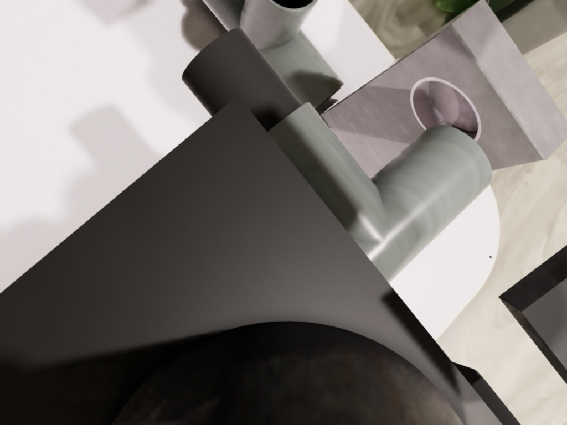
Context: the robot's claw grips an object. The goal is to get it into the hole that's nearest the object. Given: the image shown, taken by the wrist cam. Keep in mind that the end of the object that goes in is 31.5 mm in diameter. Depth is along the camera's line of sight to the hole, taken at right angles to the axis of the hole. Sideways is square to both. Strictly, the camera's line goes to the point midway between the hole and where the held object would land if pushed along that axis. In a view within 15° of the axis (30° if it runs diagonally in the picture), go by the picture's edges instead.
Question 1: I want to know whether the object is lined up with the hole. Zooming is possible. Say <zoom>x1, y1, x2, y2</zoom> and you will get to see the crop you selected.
<zoom>247, 20, 567, 340</zoom>
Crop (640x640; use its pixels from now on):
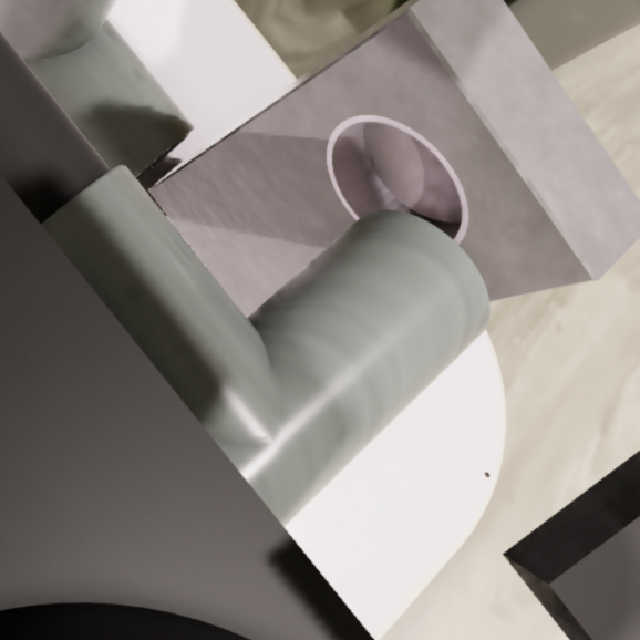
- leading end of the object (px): (418, 276)
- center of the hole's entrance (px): (393, 188)
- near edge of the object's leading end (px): (459, 243)
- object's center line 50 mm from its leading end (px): (238, 444)
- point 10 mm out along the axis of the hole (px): (363, 216)
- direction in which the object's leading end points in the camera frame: [0.73, -0.63, 0.26]
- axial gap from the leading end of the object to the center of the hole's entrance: 19.0 mm
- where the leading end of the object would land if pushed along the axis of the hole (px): (479, 218)
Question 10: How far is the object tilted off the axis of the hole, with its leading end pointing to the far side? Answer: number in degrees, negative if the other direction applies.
0
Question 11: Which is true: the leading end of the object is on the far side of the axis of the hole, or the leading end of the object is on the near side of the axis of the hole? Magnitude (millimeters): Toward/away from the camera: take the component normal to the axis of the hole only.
near side, 12.0 mm
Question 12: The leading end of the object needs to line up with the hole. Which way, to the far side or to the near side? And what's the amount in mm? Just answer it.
far side, 12.0 mm
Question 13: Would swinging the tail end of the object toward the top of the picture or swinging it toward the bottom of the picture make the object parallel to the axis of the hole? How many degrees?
down, 1°
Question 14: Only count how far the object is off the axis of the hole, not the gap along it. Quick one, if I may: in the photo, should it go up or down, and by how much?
Up, 16.2 mm
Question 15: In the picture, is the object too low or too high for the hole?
It's too low in the picture.
